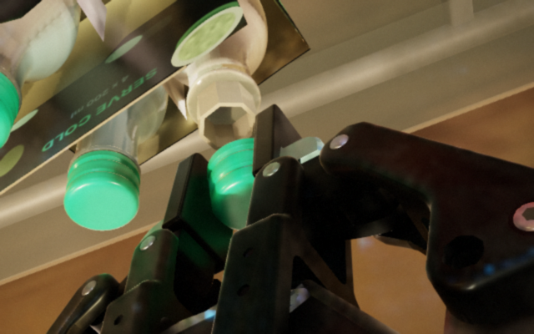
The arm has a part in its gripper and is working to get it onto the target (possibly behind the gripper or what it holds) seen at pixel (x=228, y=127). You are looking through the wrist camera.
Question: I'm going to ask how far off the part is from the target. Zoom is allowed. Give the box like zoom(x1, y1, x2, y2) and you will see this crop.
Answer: zoom(140, 50, 320, 230)
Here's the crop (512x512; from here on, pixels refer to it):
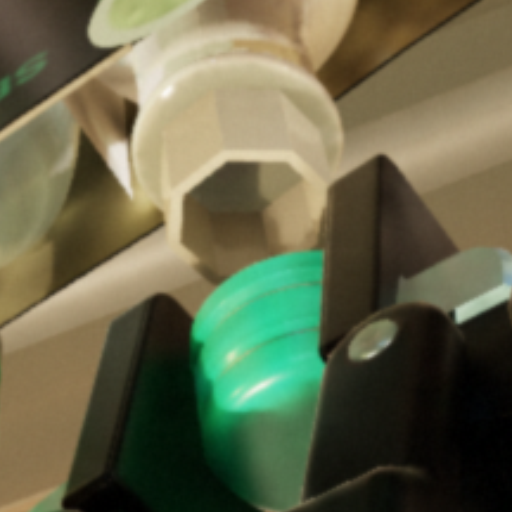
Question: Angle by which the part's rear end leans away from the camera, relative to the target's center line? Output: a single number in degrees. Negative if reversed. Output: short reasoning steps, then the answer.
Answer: If it were straight, the part would be seen about 41° from end-on
It's seen about 46° from end-on
Its rear end leans 46 - 41 = 5° away from the camera, so its leading end points towards the camera
So: 5
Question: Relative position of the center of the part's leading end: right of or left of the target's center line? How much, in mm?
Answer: 3.1 mm right
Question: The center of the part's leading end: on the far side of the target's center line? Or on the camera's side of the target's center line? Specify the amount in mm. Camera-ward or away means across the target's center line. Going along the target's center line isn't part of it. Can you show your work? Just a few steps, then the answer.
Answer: Leading end at x=302, y=334, target at x=251, y=219
Gap along the axis ≈ 14.0 mm
Pushed straight on, it lands at x=286, y=258
Its miss has a component of 44.7 px away from the camera
Scale that way ≈ 6.84 px/mm
Offset = 44.7 / 6.84 = 6.5 mm
So: 6.5 mm to the far side
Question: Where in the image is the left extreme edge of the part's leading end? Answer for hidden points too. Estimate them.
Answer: x=190, y=356
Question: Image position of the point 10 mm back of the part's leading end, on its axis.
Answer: x=316, y=399
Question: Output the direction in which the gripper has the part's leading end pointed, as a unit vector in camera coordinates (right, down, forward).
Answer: [-0.17, -0.70, 0.69]
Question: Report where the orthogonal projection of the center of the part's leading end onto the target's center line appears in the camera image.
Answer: x=265, y=295
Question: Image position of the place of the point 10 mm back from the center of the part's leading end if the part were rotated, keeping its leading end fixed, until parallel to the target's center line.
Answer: x=315, y=394
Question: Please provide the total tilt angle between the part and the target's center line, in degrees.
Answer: 5
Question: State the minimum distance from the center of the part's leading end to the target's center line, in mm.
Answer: 7.3
